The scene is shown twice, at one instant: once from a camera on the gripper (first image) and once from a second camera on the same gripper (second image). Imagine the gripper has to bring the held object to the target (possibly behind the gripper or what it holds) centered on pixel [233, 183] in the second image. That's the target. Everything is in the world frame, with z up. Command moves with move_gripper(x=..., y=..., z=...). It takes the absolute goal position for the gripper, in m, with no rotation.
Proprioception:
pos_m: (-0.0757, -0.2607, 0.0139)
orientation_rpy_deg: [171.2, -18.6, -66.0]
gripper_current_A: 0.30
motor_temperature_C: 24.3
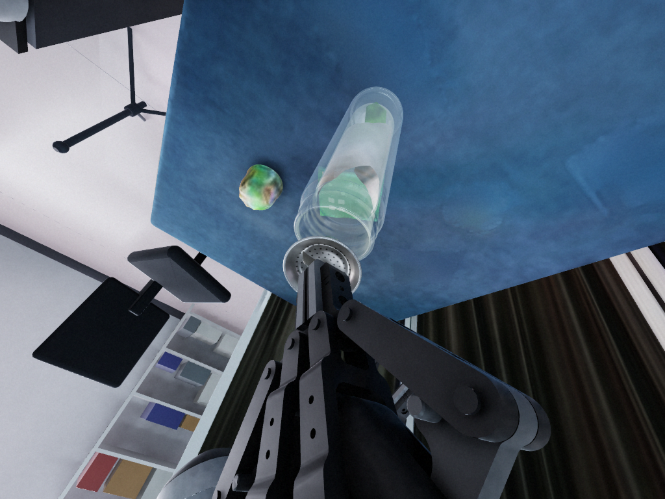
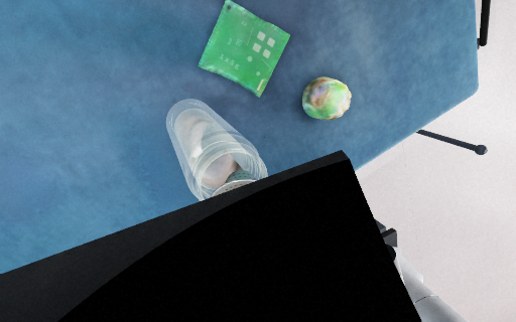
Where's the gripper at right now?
(-0.0757, -0.2607, 0.0139)
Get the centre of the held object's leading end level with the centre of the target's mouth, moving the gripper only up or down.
move_gripper(x=-0.0757, y=-0.2607, z=0.0078)
